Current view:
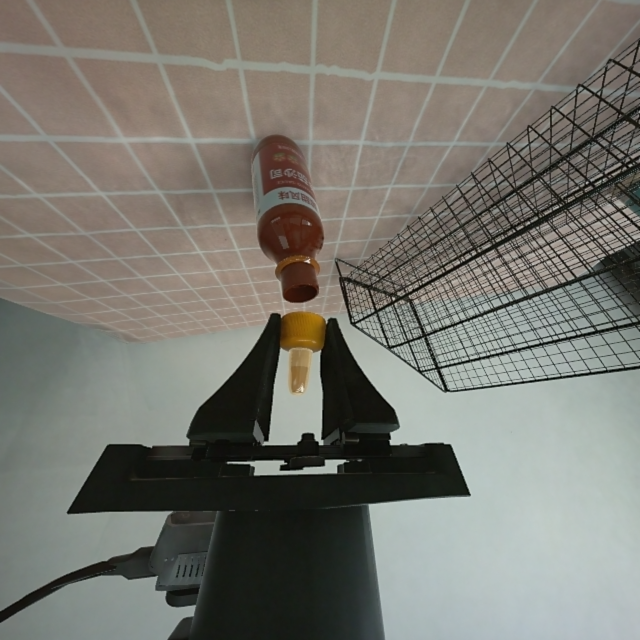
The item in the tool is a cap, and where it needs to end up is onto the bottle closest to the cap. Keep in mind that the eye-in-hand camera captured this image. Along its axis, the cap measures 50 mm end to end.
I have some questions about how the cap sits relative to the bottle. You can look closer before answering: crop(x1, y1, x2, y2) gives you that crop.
crop(220, 230, 390, 400)
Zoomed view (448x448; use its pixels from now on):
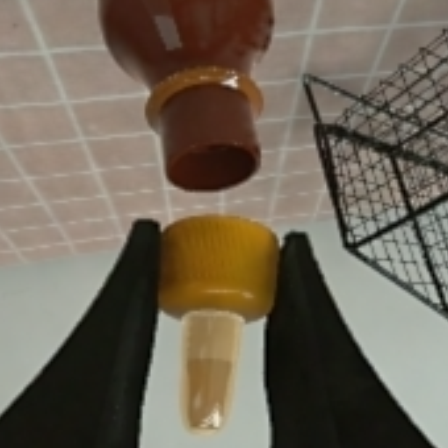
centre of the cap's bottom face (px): (220, 240)
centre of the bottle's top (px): (214, 169)
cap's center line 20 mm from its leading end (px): (215, 312)
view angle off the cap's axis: 66°
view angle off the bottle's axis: 59°
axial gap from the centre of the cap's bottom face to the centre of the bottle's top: 12.7 mm
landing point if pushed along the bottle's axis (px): (213, 199)
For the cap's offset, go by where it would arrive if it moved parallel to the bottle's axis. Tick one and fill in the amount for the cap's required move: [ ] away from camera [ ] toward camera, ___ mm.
Toward camera, 16.0 mm
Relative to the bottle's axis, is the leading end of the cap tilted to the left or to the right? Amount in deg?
12° right
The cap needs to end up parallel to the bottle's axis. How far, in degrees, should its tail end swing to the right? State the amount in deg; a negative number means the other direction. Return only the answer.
12
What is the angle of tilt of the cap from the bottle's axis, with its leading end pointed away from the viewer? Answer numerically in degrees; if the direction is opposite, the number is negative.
2
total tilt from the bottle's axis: 12°
